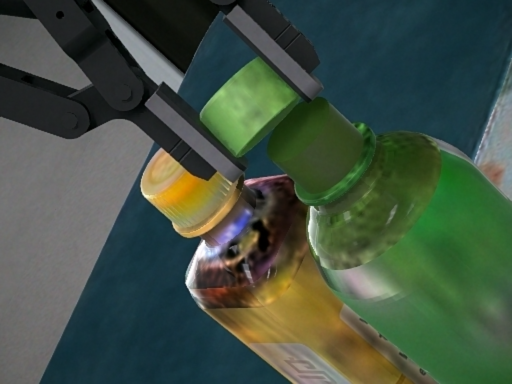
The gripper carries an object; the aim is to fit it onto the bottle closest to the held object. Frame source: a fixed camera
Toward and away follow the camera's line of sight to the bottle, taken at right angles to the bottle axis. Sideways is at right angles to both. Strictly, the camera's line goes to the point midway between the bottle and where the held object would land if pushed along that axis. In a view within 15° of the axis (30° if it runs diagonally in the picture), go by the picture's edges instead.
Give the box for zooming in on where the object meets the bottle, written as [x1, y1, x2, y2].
[220, 60, 390, 230]
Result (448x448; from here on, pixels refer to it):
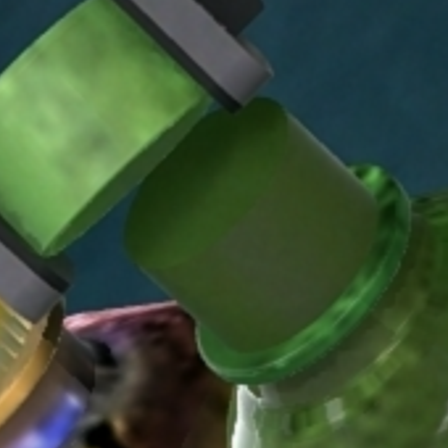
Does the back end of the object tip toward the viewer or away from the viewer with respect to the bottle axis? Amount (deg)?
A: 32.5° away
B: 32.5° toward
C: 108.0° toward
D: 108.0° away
A
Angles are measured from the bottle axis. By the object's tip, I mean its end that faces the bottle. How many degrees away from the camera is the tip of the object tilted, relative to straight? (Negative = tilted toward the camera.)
-32.5°
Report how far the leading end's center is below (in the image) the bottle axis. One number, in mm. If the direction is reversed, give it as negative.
5.5
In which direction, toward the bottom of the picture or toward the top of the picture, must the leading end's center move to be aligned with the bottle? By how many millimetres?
5.5 mm up
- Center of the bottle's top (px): (204, 182)
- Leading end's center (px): (130, 176)
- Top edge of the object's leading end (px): (219, 91)
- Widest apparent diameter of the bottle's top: 216 px
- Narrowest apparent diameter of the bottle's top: 102 px
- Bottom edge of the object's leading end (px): (42, 261)
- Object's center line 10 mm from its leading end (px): (73, 116)
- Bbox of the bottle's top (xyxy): [124, 96, 288, 269]
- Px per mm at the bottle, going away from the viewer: 3.9
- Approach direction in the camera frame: [0.66, 0.58, 0.48]
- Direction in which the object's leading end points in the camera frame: [0.69, 0.72, -0.06]
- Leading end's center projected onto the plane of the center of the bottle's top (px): (175, 216)
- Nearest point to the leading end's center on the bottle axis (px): (160, 141)
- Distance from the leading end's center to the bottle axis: 5.5 mm
